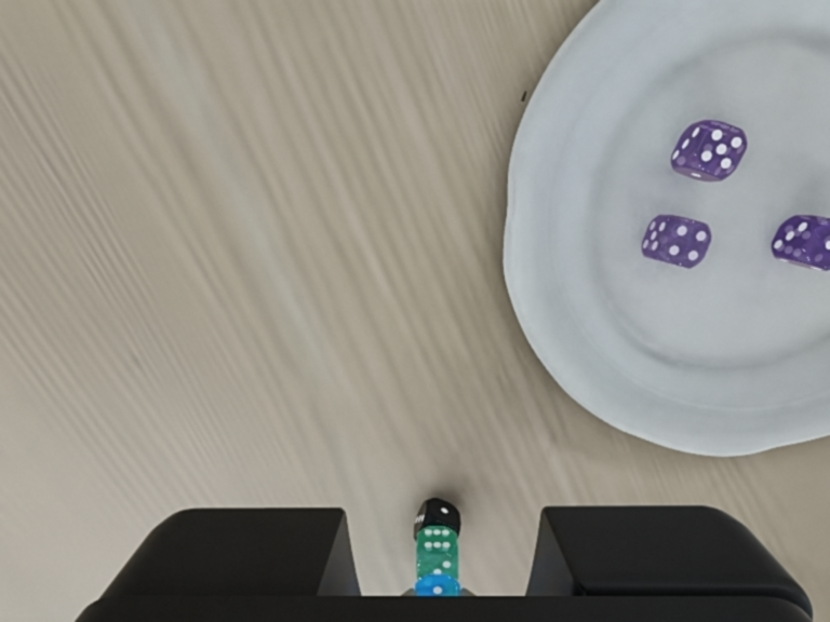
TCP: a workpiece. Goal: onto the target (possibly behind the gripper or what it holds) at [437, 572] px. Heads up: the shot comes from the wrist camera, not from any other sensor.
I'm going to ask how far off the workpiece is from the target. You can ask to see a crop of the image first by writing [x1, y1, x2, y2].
[370, 512, 480, 622]
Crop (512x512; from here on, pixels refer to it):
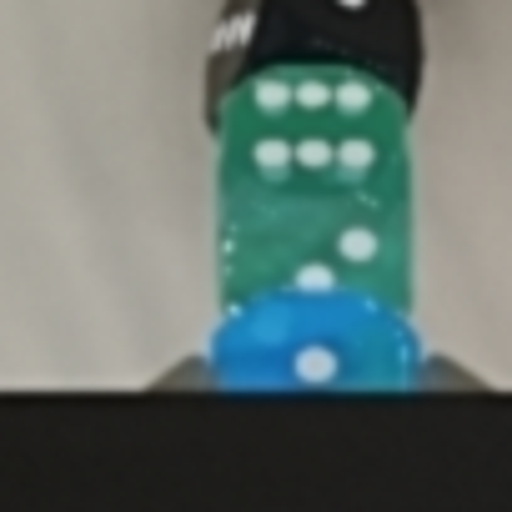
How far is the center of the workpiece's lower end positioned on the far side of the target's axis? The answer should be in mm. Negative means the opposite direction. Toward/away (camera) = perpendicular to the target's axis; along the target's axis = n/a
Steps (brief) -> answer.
Leading end at (314, 365), target at (316, 280)
Gap along the axis ≈ 5.4 mm
Pushed straight on, it lands at (313, 301)
Its miss has a component of 20.9 px further from the camera
Scale that way ≈ 11.93 px/mm
Offset = 20.9 / 11.93 = 1.8 mm
=> 1.8
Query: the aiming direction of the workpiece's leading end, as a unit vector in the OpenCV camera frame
[0.03, -0.22, 0.97]
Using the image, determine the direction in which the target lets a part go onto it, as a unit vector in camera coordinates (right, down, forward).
[0.03, -0.23, 0.97]
